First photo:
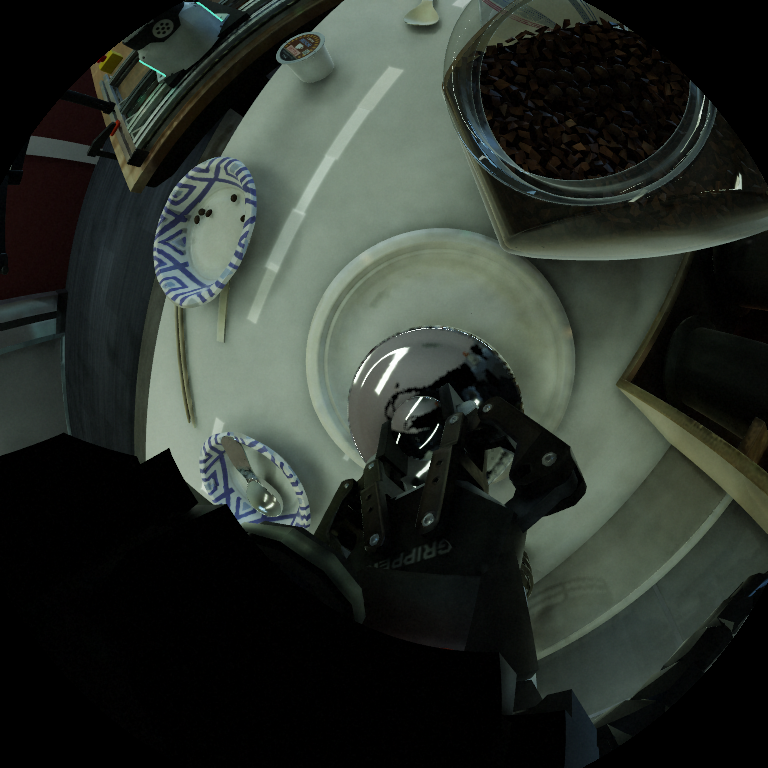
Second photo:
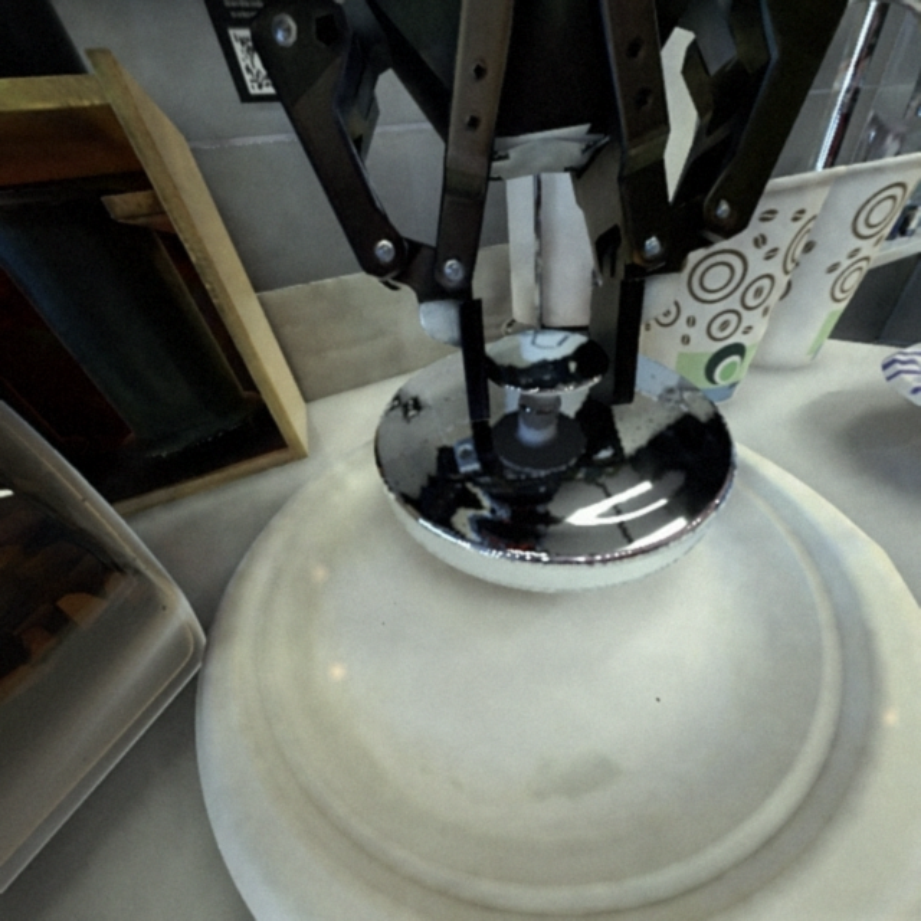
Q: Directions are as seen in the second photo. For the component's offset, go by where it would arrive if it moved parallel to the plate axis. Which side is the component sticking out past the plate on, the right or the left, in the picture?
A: right
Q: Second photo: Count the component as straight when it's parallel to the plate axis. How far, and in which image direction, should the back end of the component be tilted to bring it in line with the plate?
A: 4° to the left
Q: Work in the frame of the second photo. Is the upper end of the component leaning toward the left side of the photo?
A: No
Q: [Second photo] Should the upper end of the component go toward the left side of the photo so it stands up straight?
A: Yes
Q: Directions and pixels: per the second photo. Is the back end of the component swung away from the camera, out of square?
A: No
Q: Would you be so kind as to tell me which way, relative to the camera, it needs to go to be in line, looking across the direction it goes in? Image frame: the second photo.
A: Toward the camera
